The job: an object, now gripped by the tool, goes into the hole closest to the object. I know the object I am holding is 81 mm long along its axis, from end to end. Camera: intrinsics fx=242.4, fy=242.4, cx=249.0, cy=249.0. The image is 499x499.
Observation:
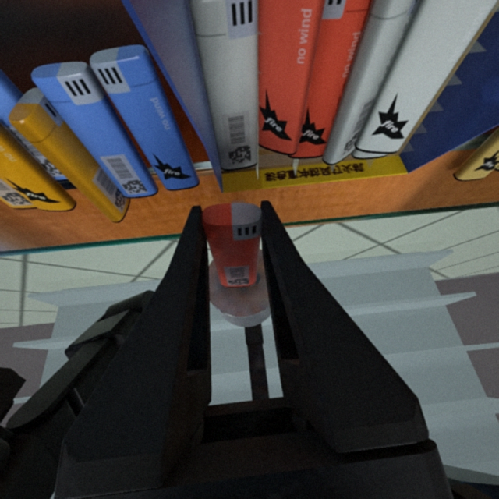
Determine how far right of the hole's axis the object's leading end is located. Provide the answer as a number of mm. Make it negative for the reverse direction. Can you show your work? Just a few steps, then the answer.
Leading end at [238, 279], hole at [242, 278]
Gap along the axis ≈ 5.6 mm
Pushed straight in, it lands at [238, 282]
Its miss has a component of 4.1 px left
Scale that way ≈ 1.39 px/mm
Offset = 4.1 / 1.39 = 2.9 mm
So: -2.9
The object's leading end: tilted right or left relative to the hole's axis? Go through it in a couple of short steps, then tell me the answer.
Leading end at [238, 279]
50 mm back along its center line: [235, 248]
If it were straight, that would be at [229, 248]
The difference has a component of 5.5 px right
At about 1.96 px/mm, that's 5.5 / 1.96 = 2.8 mm
Its rear end leans asin(2.8 / 50) = 3° that way, so its leading end points left
So: left
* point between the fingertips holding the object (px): [231, 210]
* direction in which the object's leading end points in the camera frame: [-0.01, 0.44, 0.90]
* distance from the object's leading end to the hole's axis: 3.5 mm
